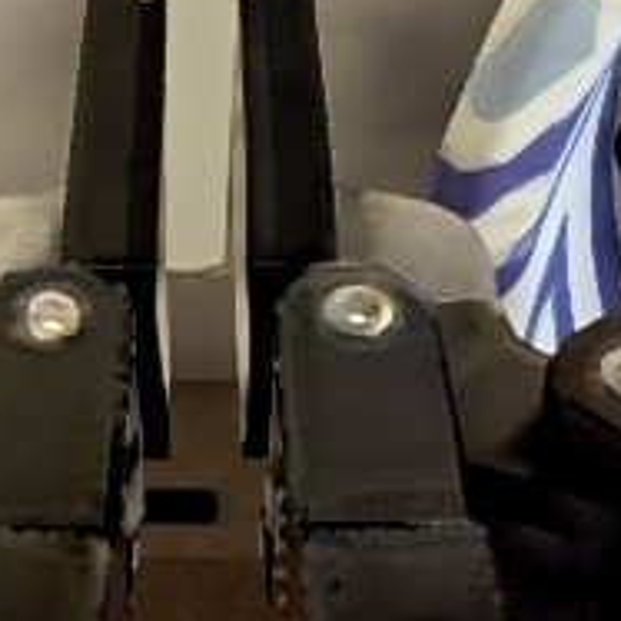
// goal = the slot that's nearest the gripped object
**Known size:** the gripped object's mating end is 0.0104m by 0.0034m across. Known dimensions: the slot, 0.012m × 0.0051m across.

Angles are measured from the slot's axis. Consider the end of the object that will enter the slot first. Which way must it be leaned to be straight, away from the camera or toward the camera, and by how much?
Toward the camera, 8°

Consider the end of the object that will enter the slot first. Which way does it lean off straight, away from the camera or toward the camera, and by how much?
Away from the camera, 8°

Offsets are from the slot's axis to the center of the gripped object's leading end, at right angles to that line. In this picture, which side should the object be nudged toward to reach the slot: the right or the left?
It should be nudged toward the left.

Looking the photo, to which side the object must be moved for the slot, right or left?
Left

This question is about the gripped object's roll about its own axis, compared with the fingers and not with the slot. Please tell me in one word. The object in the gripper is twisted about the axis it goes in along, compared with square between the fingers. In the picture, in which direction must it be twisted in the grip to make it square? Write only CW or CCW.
CW

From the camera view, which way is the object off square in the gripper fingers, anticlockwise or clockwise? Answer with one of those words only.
anticlockwise

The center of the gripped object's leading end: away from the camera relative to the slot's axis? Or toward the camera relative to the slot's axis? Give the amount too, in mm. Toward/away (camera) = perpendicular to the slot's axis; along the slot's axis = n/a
toward, 3.8 mm

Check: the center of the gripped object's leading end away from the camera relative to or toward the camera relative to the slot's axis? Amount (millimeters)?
toward, 3.8 mm

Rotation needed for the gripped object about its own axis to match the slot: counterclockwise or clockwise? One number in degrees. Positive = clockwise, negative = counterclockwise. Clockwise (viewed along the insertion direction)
+4

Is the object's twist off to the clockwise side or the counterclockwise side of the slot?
counterclockwise

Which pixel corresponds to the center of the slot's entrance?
(163, 506)

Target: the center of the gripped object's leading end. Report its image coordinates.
(189, 274)

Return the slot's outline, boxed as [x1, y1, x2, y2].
[107, 488, 218, 523]

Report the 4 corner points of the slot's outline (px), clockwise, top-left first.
(108, 488), (217, 489), (218, 523), (107, 522)

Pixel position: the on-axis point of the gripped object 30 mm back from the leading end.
(194, 41)

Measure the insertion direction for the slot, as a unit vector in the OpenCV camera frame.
[-0.06, 0.87, 0.50]

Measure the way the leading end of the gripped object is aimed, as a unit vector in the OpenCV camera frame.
[-0.04, 0.79, 0.61]

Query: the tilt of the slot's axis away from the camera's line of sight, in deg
45°

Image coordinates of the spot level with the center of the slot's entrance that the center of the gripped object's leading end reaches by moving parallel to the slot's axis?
(176, 532)

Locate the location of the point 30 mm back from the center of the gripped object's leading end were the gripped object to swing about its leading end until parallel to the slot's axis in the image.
(202, 15)
